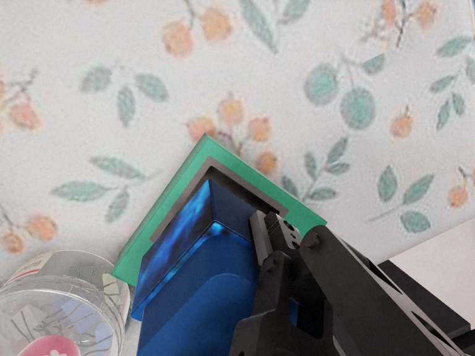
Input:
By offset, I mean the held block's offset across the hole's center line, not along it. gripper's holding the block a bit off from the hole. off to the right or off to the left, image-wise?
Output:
to the left
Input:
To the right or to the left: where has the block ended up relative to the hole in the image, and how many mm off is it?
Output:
To the left, 5 mm
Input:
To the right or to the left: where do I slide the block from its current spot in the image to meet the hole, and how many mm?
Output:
To the right, 5 mm
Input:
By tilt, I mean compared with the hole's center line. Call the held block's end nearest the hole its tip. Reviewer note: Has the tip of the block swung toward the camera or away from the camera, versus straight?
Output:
The tip has swung 11° toward the camera.
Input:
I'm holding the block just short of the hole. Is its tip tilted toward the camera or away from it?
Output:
Toward the camera.
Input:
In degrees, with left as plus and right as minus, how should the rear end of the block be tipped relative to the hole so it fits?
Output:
-4°
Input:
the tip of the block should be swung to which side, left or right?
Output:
left
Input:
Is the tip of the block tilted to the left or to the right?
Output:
The tip is tilted to the right.
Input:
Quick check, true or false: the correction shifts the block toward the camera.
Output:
False
